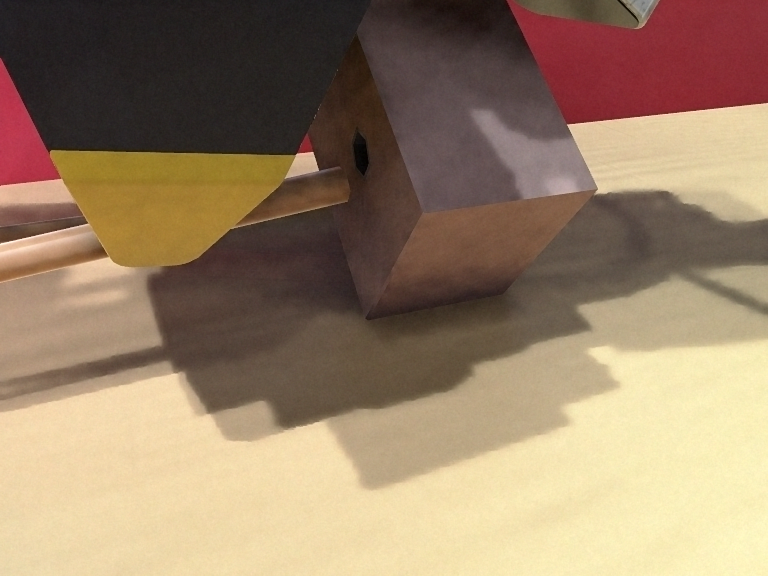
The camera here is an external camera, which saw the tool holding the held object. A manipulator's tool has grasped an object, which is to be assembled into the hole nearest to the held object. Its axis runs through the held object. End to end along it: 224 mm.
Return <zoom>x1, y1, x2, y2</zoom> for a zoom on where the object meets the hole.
<zoom>220, 110, 390, 280</zoom>
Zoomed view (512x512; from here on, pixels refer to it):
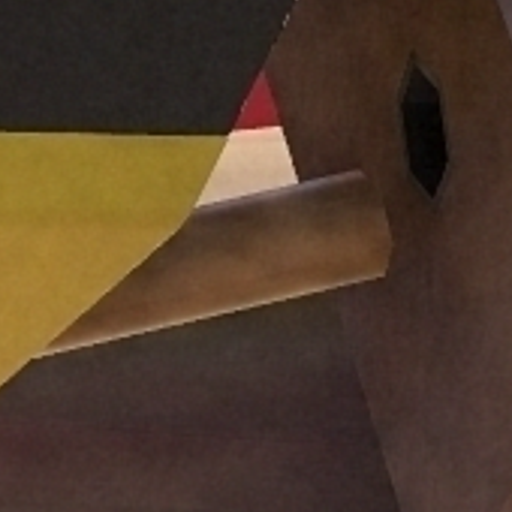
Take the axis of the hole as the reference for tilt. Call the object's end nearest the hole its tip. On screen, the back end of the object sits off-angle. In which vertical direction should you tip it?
Up
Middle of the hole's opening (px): (424, 132)
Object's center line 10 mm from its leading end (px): (241, 253)
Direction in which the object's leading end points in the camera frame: [0.90, -0.27, 0.35]
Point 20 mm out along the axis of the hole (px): (153, 160)
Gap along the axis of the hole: 5 mm
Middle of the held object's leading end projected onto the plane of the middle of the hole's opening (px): (435, 215)
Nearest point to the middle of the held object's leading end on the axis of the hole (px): (359, 138)
